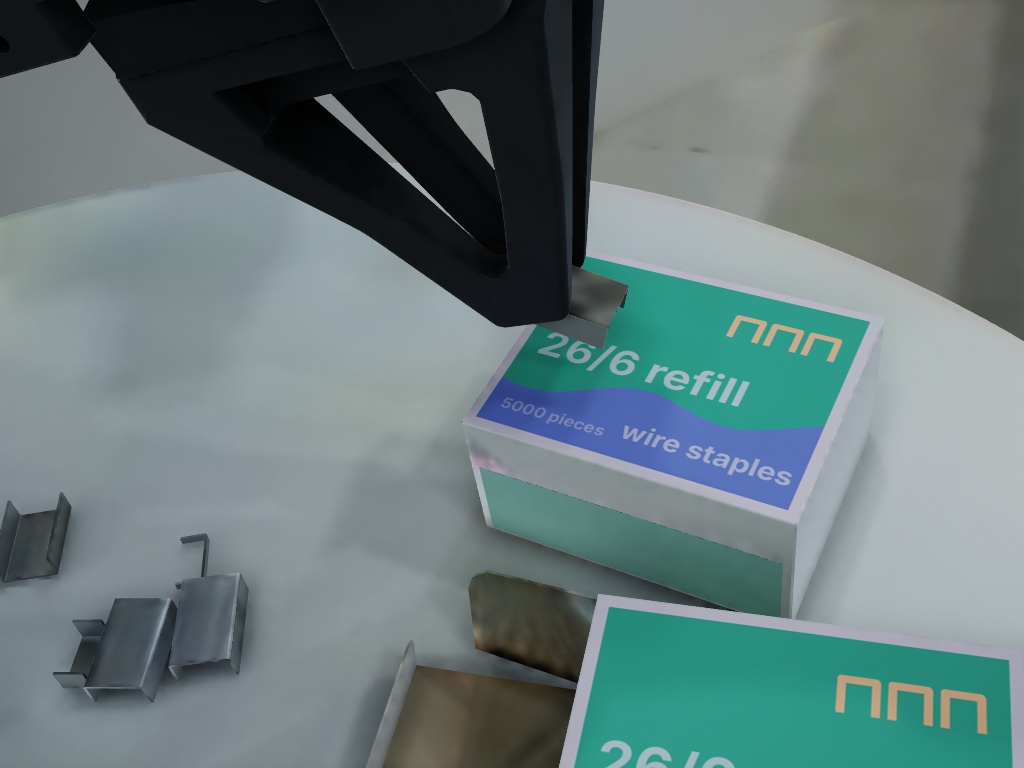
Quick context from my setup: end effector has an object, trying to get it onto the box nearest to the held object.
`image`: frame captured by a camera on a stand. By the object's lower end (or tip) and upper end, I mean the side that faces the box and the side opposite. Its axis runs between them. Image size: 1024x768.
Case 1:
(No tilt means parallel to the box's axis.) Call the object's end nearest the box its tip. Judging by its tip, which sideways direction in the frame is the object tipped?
Left
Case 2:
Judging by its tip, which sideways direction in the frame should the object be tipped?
Right
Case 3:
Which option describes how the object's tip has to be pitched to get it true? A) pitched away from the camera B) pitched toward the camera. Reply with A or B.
B
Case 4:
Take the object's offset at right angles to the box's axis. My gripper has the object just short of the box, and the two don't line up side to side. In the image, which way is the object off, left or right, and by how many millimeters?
Left, 24 mm
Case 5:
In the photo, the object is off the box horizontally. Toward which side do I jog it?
The right side
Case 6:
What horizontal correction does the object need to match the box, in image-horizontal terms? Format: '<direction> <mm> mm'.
right 24 mm
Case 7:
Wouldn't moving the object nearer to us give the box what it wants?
Yes
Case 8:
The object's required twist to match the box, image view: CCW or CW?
CW
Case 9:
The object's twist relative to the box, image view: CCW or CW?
CCW
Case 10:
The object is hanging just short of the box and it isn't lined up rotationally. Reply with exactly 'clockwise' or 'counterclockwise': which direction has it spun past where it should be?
counterclockwise
